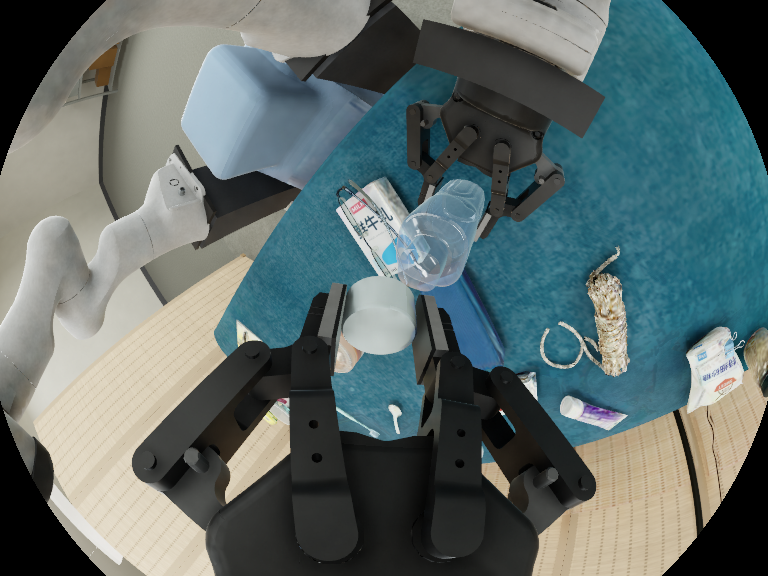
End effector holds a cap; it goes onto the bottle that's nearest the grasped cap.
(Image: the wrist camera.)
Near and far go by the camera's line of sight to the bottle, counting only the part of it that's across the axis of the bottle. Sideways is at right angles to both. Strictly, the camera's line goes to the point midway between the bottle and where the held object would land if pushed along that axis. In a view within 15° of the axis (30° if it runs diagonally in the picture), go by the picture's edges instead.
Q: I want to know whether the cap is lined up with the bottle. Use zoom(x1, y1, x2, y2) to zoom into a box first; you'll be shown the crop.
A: zoom(290, 210, 470, 390)
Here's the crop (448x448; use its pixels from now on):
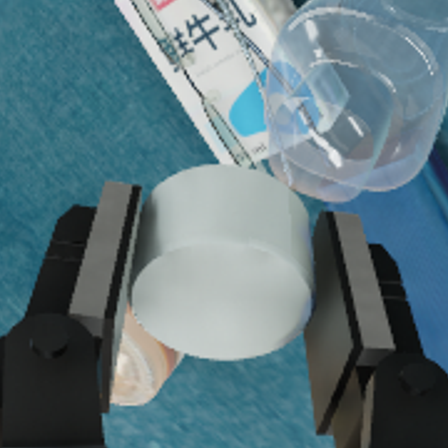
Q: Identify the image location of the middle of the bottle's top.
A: (318, 151)
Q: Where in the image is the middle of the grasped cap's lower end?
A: (224, 233)
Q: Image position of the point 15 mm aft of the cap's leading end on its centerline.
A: (221, 293)
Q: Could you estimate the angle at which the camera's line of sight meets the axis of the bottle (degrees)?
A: 32°
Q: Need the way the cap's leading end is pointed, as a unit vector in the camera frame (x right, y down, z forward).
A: [0.02, -0.67, 0.75]
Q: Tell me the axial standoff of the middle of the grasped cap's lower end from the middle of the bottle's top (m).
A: 0.038 m
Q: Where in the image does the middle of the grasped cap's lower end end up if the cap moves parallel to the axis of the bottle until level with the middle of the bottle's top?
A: (289, 147)
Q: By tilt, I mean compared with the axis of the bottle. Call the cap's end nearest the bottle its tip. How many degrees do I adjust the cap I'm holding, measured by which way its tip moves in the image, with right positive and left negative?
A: 24°
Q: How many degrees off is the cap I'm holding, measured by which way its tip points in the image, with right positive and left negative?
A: -24°
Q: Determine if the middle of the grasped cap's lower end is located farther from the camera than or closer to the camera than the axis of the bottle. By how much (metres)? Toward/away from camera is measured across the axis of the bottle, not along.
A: Farther, 0.004 m
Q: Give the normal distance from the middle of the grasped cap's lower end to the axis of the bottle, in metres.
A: 0.007 m
